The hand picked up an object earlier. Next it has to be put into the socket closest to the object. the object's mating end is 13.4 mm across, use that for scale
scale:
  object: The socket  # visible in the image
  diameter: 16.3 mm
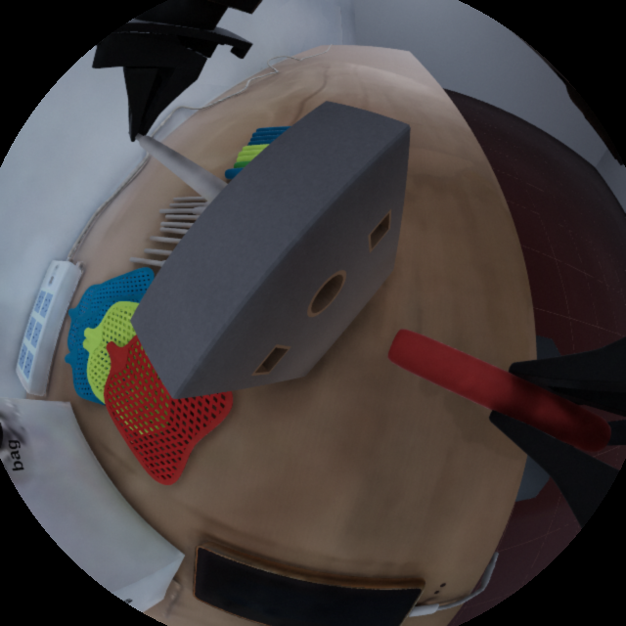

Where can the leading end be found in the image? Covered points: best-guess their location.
(394, 343)
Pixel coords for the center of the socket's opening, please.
(327, 294)
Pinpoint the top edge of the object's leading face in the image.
(401, 327)
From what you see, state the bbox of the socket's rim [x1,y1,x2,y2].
[311, 274, 343, 313]
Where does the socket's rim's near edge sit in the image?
(321, 289)
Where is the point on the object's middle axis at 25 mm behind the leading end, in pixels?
(459, 372)
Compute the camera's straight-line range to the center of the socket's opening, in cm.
8.1 cm
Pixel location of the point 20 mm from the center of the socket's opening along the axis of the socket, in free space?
(373, 331)
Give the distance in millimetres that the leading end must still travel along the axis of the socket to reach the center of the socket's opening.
27.8 mm
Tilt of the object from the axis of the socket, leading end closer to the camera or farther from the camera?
Farther
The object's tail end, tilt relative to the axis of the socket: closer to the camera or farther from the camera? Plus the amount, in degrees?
10° closer
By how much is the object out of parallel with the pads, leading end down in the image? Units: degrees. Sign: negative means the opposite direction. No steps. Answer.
0
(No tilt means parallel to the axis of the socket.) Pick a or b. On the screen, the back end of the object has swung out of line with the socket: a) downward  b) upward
b
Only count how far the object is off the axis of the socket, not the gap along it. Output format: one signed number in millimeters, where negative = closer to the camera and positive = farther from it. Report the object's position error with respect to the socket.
6.0
